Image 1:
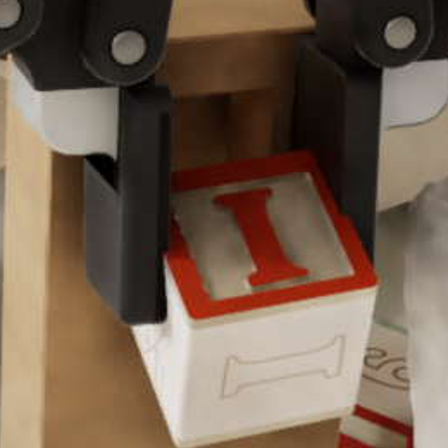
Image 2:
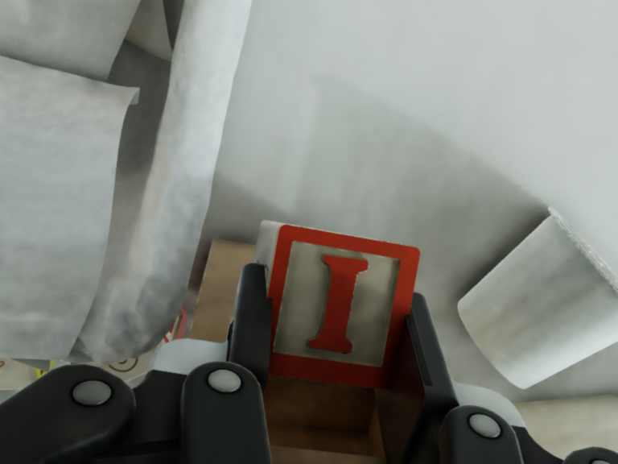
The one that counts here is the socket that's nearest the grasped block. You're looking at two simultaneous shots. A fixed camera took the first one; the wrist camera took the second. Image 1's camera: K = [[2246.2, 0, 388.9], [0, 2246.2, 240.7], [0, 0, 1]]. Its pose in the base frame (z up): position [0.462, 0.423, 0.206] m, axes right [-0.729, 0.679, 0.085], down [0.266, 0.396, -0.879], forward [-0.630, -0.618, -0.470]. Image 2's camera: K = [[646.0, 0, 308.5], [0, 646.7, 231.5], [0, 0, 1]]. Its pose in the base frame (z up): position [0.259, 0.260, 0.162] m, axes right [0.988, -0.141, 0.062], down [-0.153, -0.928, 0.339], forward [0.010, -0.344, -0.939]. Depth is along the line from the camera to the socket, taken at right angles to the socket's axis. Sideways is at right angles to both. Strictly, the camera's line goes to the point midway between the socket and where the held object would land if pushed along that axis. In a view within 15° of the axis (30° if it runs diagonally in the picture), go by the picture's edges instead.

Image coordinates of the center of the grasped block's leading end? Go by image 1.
[218, 230]
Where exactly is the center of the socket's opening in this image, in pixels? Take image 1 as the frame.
[180, 184]
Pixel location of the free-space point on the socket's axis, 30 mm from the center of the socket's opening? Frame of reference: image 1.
[251, 273]
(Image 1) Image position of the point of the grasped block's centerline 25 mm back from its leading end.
[268, 347]
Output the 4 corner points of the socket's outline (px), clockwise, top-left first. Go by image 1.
[94, 105], [275, 87], [261, 259], [87, 282]
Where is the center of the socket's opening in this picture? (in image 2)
[326, 405]
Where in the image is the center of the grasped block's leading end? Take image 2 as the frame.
[311, 363]
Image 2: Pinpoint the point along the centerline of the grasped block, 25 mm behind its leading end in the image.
[330, 252]
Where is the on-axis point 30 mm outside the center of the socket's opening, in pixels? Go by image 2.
[352, 280]
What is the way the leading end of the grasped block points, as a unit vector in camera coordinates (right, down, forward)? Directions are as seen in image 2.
[-0.17, 0.98, 0.01]
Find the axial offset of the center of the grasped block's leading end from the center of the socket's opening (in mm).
7 mm
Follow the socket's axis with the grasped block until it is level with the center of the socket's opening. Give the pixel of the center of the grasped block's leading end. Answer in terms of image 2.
[306, 389]
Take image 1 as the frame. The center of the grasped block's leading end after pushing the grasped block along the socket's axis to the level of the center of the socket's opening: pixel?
[203, 211]
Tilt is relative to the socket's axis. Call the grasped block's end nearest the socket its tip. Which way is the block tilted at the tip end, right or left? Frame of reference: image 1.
Right
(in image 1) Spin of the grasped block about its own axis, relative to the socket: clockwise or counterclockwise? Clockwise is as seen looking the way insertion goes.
Counterclockwise
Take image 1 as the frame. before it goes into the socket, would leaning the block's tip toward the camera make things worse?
yes
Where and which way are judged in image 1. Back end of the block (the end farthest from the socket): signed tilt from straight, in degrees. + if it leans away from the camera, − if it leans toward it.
14°
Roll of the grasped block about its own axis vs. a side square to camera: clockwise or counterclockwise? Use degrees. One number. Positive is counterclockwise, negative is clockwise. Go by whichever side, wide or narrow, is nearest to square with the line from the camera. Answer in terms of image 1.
-19
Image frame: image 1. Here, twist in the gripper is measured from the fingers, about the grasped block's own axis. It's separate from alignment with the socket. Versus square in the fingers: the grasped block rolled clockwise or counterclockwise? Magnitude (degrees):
Counterclockwise, 5°
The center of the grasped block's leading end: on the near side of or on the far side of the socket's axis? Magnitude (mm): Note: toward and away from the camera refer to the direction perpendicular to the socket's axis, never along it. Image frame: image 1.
Far side, 7 mm
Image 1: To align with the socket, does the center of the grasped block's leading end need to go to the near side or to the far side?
Near side
